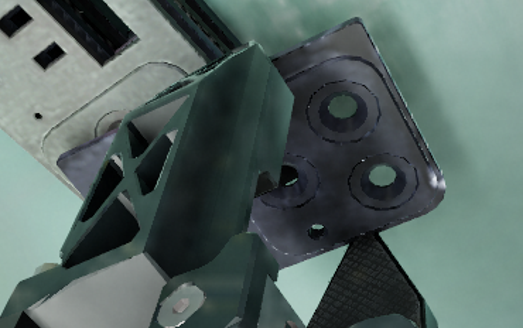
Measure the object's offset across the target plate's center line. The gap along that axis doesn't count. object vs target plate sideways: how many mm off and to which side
23.2 mm, right

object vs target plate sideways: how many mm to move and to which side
23.2 mm, left

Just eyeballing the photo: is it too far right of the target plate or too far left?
It's too far right.

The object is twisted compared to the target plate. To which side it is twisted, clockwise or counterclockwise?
Clockwise

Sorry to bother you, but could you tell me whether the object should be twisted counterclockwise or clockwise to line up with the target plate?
Counterclockwise

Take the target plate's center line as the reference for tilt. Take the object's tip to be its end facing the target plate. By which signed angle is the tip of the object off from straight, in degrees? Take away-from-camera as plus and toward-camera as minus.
+2°

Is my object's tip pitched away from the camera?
Yes.

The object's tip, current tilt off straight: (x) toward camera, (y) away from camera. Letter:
y

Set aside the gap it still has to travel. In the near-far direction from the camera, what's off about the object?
It's too near the camera.

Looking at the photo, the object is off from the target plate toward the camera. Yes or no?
Yes

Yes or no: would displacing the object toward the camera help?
No
